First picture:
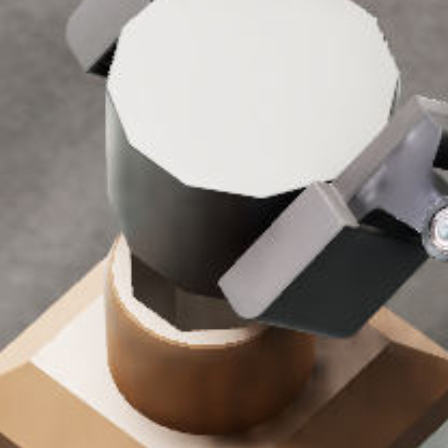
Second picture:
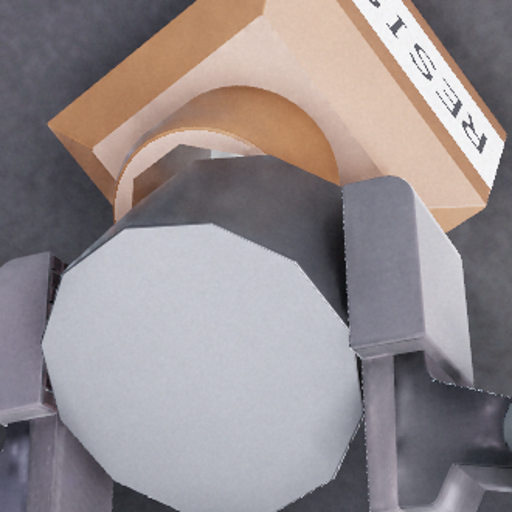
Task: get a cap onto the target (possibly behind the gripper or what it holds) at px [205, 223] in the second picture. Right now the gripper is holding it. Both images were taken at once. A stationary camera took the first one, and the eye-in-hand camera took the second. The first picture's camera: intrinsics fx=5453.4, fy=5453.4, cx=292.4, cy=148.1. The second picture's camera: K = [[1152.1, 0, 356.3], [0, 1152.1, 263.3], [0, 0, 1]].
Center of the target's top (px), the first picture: (208, 266)
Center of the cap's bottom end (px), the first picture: (251, 189)
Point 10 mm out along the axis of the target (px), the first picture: (207, 217)
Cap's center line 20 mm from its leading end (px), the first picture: (253, 89)
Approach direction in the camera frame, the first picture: [0.00, 0.60, 0.80]
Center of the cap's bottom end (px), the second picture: (257, 291)
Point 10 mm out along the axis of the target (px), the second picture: (177, 252)
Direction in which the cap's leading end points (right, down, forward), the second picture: [0.20, -0.39, 0.90]
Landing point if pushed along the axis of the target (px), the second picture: (266, 279)
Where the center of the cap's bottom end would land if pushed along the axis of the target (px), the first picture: (251, 208)

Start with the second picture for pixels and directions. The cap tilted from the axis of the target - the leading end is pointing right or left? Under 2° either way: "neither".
neither

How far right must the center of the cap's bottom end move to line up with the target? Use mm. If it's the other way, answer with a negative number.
-7.5

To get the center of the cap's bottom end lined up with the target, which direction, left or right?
Left

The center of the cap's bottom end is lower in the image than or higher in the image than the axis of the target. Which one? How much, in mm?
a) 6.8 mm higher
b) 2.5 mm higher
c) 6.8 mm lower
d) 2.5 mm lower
c

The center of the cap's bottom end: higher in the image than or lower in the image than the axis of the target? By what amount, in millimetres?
Lower, 6.8 mm

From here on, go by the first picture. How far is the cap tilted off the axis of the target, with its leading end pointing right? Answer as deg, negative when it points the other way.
-1
